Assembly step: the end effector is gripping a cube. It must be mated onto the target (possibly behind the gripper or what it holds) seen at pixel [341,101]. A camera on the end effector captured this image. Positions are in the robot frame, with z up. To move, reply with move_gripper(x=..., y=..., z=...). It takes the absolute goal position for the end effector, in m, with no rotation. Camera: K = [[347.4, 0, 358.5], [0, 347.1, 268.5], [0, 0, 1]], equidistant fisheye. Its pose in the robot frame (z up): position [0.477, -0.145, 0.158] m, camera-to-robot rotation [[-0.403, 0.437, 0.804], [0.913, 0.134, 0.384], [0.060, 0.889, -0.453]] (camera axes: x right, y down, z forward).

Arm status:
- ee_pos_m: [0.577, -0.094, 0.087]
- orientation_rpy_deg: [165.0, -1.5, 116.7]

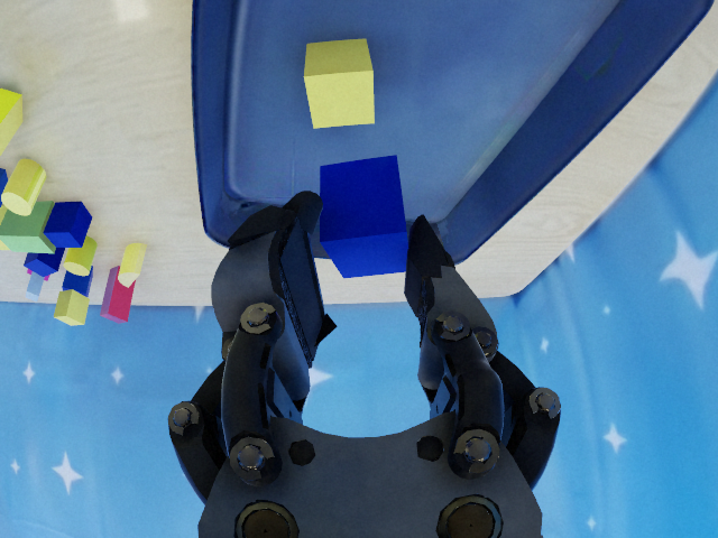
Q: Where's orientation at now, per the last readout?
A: [165.0, -1.5, 116.7]
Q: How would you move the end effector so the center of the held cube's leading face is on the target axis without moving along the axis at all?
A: move_gripper(x=0.565, y=-0.108, z=0.087)
